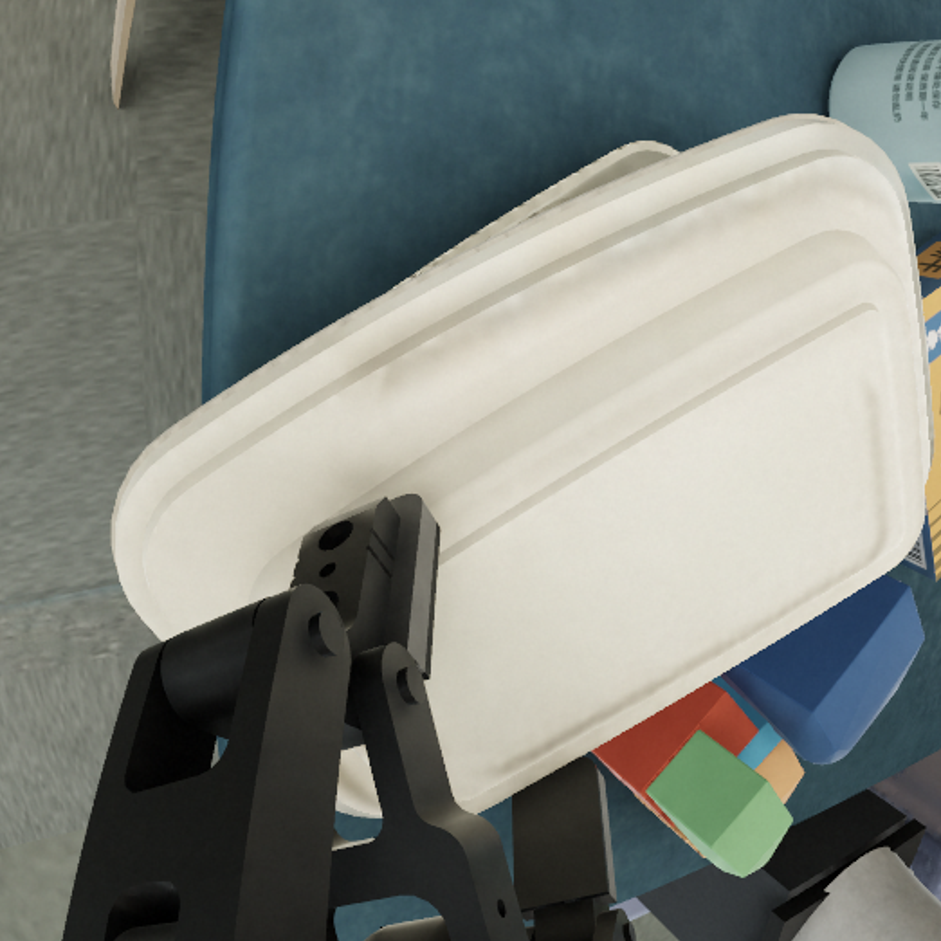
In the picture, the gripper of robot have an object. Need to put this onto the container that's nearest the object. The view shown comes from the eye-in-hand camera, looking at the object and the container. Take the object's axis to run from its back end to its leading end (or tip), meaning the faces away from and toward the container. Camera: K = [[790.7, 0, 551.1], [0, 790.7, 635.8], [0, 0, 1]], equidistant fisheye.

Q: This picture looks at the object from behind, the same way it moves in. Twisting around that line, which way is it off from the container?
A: Clockwise.
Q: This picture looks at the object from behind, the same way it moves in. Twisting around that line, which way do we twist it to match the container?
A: Counterclockwise.
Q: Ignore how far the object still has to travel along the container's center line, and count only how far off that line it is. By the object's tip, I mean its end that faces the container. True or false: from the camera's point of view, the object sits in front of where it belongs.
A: True
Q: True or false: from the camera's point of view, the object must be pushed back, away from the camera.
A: True
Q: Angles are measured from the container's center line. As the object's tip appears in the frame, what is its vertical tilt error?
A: Tip tilted up
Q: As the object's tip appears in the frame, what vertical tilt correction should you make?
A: Tip tilted down
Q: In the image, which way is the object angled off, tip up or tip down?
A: Tip up
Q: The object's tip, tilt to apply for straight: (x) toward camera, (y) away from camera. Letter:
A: x
